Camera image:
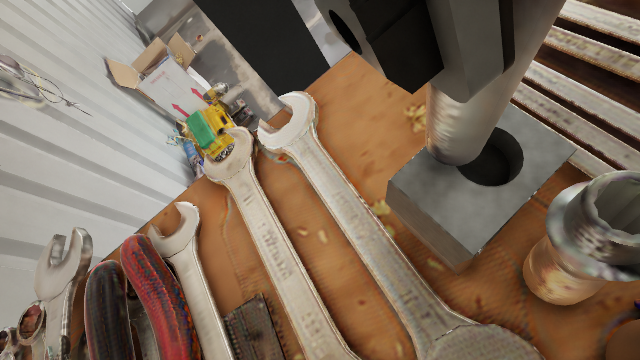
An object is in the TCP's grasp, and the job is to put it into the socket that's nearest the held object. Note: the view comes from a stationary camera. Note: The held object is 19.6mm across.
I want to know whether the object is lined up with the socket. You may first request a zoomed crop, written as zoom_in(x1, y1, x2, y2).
zoom_in(350, 50, 560, 260)
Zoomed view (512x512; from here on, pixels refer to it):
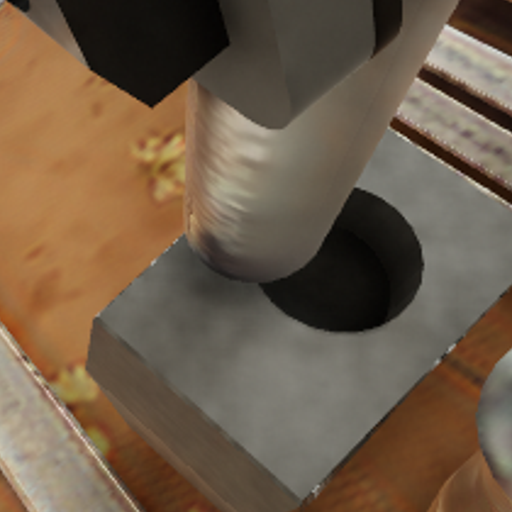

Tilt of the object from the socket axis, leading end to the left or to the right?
right

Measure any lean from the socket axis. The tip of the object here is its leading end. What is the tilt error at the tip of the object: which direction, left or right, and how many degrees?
Right, 9.4°

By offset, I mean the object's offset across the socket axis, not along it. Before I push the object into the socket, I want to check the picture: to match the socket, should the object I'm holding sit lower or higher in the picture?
lower

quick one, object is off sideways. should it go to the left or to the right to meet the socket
to the right

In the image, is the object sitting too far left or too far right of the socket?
Left

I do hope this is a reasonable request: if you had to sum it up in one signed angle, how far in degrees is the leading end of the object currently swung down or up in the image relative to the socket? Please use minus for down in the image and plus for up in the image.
+8.8°

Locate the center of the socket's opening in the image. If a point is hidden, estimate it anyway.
[335, 255]

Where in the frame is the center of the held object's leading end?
[254, 217]

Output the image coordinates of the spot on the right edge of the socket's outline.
[422, 251]

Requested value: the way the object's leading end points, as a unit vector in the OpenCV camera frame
[0.30, 0.17, 0.94]

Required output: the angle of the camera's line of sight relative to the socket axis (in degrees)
29.3

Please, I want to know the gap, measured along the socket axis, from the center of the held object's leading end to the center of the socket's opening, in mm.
3

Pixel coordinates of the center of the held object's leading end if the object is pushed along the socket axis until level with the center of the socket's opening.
[249, 227]

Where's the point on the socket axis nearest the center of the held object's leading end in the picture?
[343, 246]
